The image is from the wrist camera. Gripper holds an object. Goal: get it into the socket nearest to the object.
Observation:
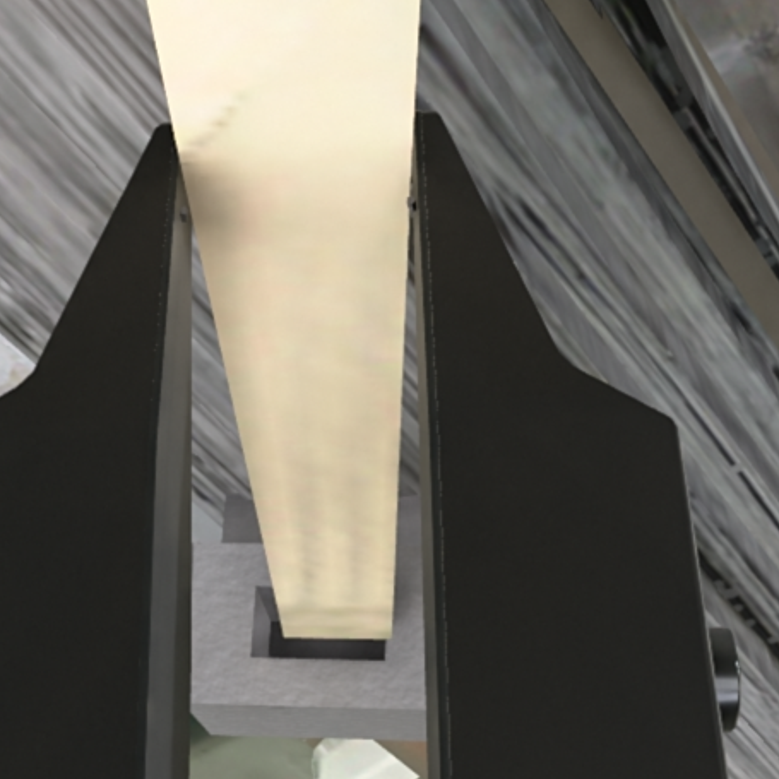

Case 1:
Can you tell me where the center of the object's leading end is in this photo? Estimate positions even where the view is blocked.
[338, 616]
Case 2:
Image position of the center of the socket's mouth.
[319, 623]
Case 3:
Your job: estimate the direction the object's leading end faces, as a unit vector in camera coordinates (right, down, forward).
[0.08, 0.27, 0.96]
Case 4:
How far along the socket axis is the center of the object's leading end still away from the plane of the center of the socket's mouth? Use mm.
Can't tell exactly when looking along the axis: about 0 to 23 mm. A side view would settle it.
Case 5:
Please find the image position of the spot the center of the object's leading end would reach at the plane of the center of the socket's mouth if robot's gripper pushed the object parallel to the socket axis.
[339, 620]
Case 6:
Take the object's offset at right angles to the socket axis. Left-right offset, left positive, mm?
-2.7 mm
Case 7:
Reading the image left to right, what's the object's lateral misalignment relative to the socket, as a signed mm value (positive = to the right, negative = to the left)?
+2.7 mm
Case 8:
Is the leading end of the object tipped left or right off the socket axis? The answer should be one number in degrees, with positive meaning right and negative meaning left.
-1.5
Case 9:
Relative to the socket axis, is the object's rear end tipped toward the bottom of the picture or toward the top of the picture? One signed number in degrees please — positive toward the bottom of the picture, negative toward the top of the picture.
-2.5
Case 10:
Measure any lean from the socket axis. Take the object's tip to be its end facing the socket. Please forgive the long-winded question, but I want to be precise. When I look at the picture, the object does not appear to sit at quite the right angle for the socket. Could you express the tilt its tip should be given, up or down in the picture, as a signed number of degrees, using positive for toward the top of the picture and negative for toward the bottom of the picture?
+2.5°
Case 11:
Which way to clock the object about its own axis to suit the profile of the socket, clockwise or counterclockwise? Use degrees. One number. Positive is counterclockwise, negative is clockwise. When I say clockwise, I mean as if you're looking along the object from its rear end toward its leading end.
-0.8
